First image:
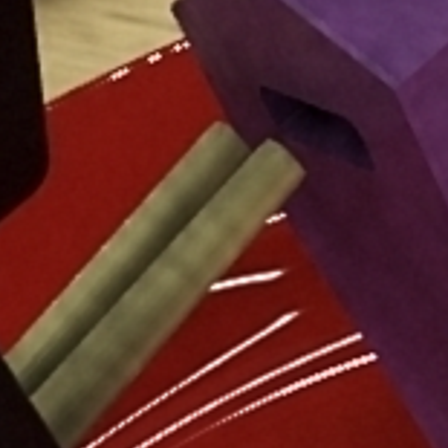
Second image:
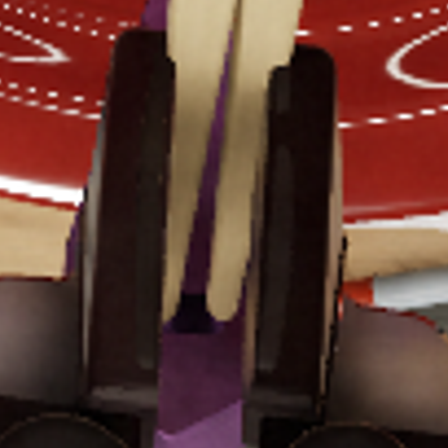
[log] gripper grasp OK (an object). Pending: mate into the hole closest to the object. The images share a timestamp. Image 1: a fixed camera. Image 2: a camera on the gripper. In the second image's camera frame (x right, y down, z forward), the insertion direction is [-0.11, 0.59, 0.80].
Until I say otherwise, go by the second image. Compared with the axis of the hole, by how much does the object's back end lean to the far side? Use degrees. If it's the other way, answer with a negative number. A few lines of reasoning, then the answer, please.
If it were straight, the object would be seen about 19° from end-on
It's seen about 29° from end-on
Its back end leans 29 - 19 = 10° to the far side, so its leading end points to the near side
Final answer: 10
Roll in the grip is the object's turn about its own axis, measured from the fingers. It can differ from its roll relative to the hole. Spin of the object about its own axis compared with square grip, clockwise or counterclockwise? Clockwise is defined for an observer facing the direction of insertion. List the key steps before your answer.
Across its leading end, its midline runs from (146, 308) to (236, 305)
Square in the fingers, that would run from (146, 303) to (236, 310)
So it's rolled about 7° counterclockwise
Final answer: Counterclockwise
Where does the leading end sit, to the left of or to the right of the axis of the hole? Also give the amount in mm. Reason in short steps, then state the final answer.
Leading end at (191, 307), hole at (173, 312)
Gap along the axis ≈ 4.2 mm
Pushed straight in, it lands at (190, 317)
Its miss has a component of 16.8 px right
Scale that way ≈ 7.64 px/mm
Offset = 16.8 / 7.64 = 2.2 mm
Final answer: 2.2 mm right
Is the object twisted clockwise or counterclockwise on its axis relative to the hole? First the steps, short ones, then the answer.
Across its leading end, its midline runs from (146, 308) to (236, 305)
Matched to the hole, that would run from (146, 304) to (236, 309)
So it's rolled about 6° counterclockwise
Final answer: Counterclockwise
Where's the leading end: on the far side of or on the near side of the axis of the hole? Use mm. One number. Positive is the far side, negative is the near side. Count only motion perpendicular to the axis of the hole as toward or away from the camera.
-0.4
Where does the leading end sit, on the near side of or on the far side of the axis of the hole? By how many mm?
0.4 mm to the near side
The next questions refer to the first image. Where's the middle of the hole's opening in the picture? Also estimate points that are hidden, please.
(315, 128)
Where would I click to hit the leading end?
(260, 147)
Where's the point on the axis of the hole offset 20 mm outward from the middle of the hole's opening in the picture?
(134, 286)
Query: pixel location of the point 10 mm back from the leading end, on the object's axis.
(179, 240)
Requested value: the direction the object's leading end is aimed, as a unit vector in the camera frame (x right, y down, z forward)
[0.62, -0.72, 0.30]
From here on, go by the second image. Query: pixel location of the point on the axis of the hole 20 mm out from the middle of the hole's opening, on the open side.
(179, 259)
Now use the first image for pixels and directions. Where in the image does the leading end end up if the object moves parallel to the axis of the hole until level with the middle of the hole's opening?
(296, 116)
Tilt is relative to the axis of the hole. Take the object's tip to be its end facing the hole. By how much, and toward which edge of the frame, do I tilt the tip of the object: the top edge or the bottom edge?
8° toward the bottom edge
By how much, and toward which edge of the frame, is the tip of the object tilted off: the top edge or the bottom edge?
8° toward the top edge
